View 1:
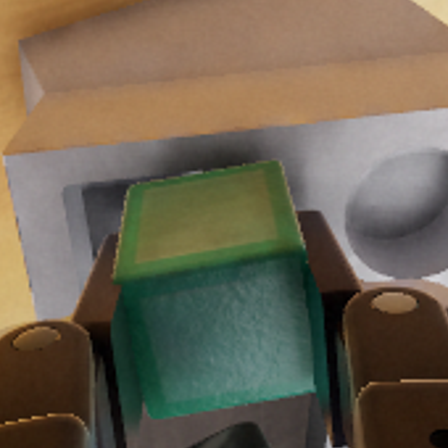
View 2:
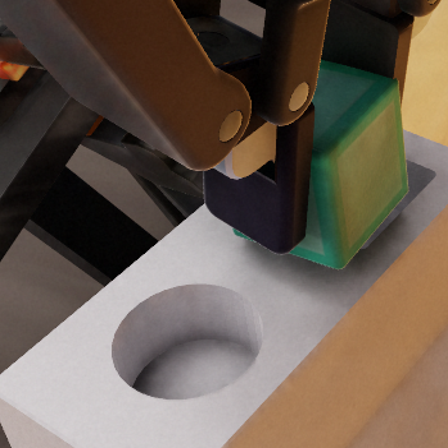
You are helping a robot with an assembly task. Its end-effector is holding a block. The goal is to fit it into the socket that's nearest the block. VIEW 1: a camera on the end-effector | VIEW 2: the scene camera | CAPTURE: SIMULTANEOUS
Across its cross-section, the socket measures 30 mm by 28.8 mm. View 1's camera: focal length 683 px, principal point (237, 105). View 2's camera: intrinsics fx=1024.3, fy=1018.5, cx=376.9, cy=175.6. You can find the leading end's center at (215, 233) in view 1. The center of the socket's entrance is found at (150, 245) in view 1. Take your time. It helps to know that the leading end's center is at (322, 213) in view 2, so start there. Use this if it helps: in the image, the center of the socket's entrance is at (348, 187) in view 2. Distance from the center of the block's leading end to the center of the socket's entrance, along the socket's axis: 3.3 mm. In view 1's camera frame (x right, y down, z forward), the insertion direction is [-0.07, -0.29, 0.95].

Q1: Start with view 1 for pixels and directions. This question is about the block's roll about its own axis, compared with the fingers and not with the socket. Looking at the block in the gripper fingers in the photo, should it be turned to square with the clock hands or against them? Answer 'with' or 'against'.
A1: with
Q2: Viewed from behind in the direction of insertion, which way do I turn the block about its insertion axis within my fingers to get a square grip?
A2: Clockwise
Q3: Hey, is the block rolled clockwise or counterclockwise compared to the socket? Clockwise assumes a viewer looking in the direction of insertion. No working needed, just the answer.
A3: counterclockwise
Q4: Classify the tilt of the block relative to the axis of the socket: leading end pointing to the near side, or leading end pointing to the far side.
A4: near side
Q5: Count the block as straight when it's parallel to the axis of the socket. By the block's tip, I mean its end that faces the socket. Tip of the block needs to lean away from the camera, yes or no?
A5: Yes
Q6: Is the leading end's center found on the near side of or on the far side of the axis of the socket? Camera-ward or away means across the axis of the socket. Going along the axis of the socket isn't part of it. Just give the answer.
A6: near side
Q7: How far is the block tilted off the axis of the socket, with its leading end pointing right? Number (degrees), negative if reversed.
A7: -0.2
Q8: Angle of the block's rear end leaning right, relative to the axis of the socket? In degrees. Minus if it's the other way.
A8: 0.2
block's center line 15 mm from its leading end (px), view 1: (219, 282)
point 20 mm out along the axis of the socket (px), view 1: (144, 304)
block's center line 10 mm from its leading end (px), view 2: (316, 176)
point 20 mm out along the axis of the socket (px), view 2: (344, 115)
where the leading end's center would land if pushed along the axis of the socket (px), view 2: (323, 224)
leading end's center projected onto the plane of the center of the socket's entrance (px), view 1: (215, 225)
